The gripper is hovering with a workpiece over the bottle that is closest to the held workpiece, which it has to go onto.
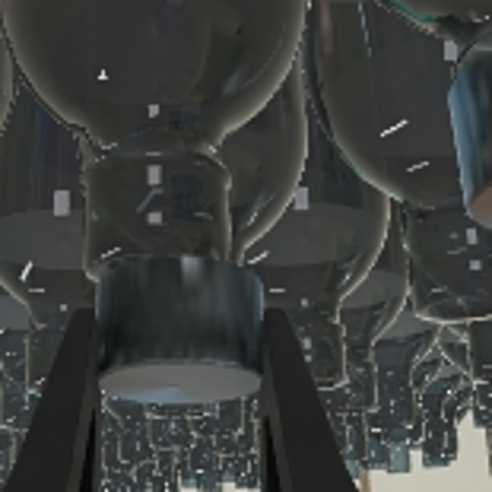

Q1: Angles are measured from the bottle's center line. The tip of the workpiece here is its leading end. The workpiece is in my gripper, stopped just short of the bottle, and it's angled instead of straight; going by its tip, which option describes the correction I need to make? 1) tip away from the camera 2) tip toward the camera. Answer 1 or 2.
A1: 2

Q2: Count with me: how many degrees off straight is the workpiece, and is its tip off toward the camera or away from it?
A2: 4 degrees, away from the camera.

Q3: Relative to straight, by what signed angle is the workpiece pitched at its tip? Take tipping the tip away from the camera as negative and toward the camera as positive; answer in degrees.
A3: -4°

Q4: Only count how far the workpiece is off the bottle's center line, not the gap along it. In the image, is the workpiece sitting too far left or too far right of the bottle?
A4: Right

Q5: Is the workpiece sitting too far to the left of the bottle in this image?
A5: No
